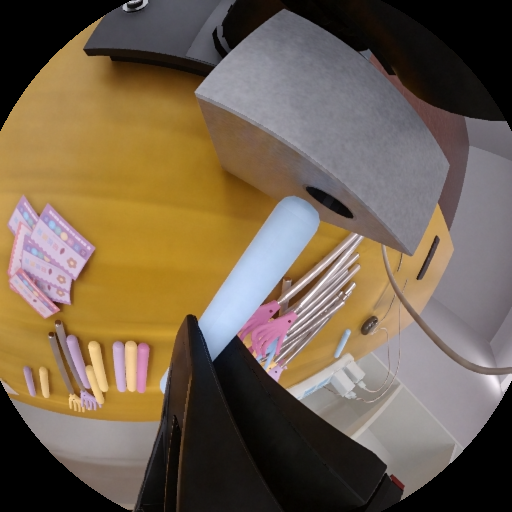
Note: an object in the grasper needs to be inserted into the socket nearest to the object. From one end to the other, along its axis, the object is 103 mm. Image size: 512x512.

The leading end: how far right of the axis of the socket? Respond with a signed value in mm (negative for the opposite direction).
-5.4
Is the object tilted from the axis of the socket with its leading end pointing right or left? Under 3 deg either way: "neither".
Right
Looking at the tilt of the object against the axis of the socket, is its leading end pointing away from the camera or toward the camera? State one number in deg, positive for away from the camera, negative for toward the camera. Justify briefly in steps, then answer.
Leading end at [307, 202]
50 mm back along its center line: [217, 326]
If it were straight, that would be at [223, 333]
The difference has a component of 2.0 px away from the camera
At about 1.66 px/mm, that's 2.0 / 1.66 = 1.2 mm
Its back end leans asin(1.2 / 50) = 1° that way, so its leading end points toward the camera
Answer: -1
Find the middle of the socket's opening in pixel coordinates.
[329, 202]
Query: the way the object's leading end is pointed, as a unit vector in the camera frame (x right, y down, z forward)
[0.56, -0.79, -0.24]
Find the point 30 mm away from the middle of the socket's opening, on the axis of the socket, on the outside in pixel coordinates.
[275, 288]
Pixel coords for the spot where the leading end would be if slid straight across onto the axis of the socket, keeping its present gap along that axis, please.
[323, 213]
